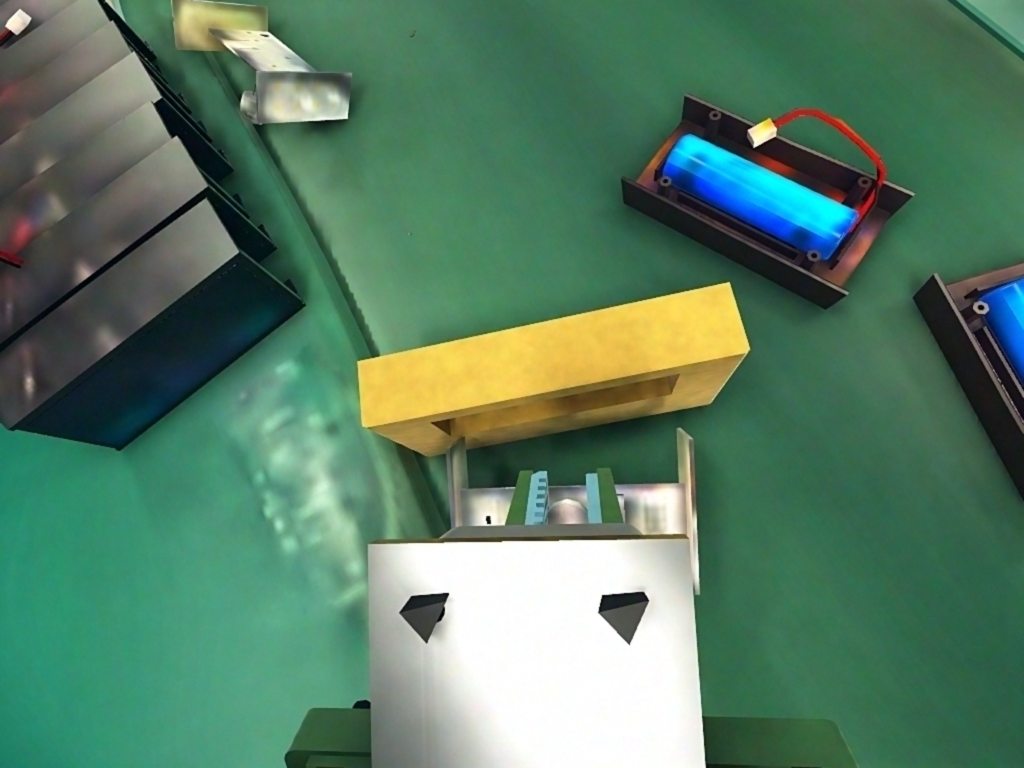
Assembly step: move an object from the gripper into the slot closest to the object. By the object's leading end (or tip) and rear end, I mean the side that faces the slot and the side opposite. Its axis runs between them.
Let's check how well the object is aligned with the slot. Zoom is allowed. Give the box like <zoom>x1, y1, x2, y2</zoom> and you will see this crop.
<zoom>350, 170, 800, 620</zoom>
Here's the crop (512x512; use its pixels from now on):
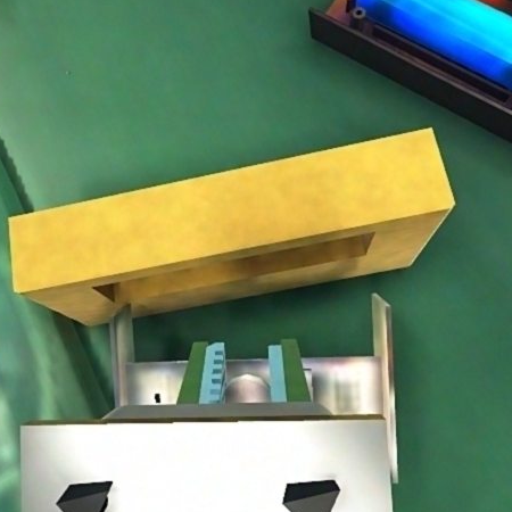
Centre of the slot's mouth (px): [233, 270]
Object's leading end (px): [246, 304]
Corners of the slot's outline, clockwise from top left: [91, 287], [375, 231], [365, 255], [115, 303]
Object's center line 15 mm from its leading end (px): [249, 360]
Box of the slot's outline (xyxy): [91, 231, 375, 303]
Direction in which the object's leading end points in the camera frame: [-0.06, -1.00, -0.06]
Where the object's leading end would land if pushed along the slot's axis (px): [240, 272]
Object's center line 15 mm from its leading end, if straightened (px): [257, 361]
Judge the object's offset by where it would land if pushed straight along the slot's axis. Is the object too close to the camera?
No.
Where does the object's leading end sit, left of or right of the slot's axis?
Right
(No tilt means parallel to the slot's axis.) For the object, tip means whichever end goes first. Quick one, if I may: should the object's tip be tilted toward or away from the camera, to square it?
Away
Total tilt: 22°
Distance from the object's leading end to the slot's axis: 0.36 cm
